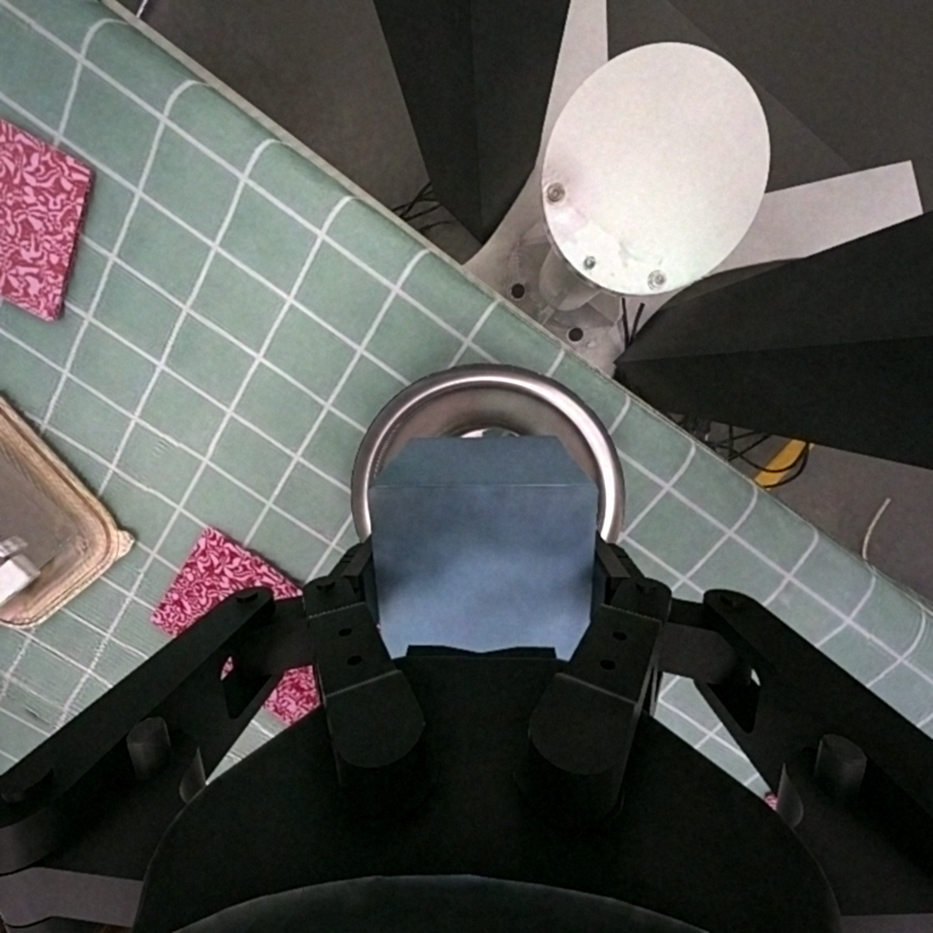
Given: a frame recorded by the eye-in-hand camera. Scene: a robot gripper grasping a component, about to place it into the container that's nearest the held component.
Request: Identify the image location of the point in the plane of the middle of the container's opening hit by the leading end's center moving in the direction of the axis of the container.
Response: (484, 504)
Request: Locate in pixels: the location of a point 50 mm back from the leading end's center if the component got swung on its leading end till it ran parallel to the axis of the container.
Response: (482, 555)
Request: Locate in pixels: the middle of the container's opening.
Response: (485, 505)
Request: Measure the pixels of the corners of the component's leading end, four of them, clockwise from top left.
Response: (407, 437), (559, 434), (554, 574), (417, 574)
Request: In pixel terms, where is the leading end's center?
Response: (484, 508)
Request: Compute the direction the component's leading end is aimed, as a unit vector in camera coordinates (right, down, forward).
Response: [0.04, -0.28, 0.96]
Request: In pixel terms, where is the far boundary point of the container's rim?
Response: (480, 623)
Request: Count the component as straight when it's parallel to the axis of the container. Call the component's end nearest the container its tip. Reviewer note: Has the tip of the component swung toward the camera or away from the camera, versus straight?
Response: The tip has swung 3.4° toward the camera.
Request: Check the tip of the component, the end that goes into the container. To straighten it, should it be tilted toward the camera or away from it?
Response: Away from it
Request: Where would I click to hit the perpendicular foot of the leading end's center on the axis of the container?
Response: (485, 509)
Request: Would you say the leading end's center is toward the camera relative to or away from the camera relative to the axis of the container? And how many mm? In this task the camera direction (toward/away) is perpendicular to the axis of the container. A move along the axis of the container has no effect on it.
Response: 0 mm
